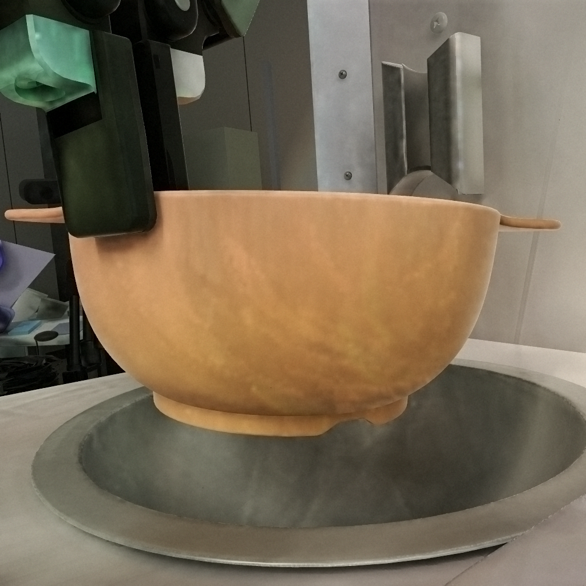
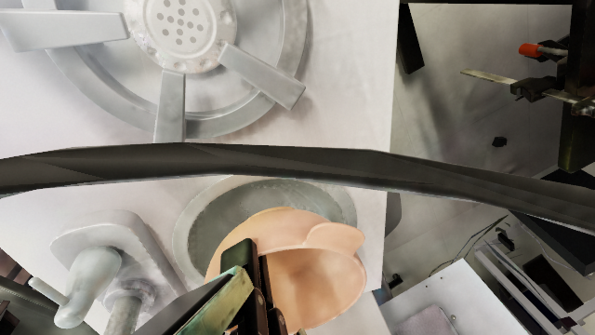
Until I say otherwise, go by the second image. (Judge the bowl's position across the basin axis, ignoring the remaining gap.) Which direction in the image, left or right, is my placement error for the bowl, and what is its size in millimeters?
Right, 7.5 mm
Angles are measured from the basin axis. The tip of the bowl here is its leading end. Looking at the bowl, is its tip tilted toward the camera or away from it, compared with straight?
toward
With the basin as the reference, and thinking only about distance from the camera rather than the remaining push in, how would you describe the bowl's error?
Closer to the camera than the target
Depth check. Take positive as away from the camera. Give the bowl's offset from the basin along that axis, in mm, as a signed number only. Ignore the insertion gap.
-11.8
